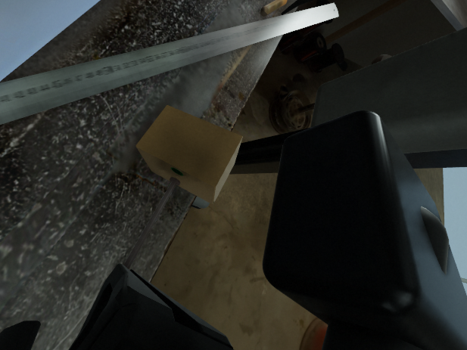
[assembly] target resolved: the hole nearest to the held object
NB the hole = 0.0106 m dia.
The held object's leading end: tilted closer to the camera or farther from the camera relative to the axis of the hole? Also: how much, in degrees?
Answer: Farther, 9 degrees
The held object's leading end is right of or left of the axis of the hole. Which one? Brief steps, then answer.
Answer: Leading end at (175, 179), hole at (177, 171)
Gap along the axis ≈ 5.2 mm
Pushed straight in, it lands at (179, 174)
Its miss has a component of 3.3 px right
Scale that way ≈ 1.2 px/mm
Offset = 3.3 / 1.2 = 2.8 mm
Final answer: Right
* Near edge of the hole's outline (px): (177, 170)
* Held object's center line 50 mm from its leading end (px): (143, 236)
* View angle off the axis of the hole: 75 degrees
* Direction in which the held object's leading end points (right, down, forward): [0.43, -0.76, 0.49]
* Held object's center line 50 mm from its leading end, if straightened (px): (140, 235)
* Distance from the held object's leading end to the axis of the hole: 4.3 mm
